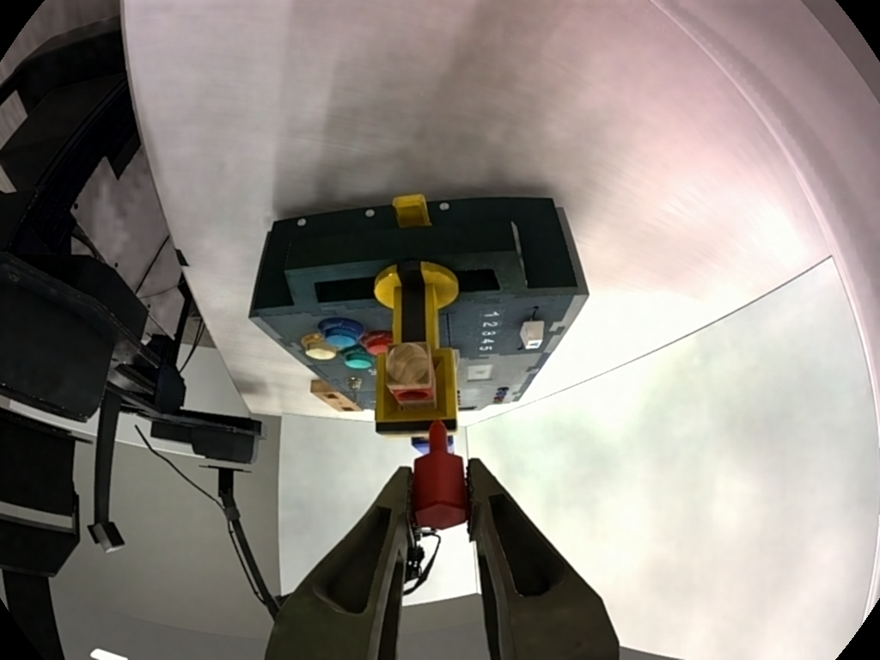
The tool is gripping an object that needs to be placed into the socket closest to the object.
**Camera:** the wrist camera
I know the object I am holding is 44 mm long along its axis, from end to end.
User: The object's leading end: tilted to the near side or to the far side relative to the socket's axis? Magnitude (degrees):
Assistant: 36° to the far side
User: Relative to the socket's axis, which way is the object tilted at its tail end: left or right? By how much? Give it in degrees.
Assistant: 1° left
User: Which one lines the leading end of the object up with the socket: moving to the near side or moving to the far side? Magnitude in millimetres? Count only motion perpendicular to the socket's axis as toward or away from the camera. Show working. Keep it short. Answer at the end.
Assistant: Leading end at [437, 421], socket at [412, 395]
Gap along the axis ≈ 10.7 mm
Pushed straight in, it lands at [436, 395]
Its miss has a component of 1.4 px to the far side
Scale that way ≈ 0.58 px/mm
Offset = 1.4 / 0.58 = 2.4 mm
Answer: 2.4 mm to the near side
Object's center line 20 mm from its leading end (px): [438, 460]
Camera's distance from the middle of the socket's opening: 14.2 cm
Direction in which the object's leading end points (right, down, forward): [-0.03, -0.50, 0.87]
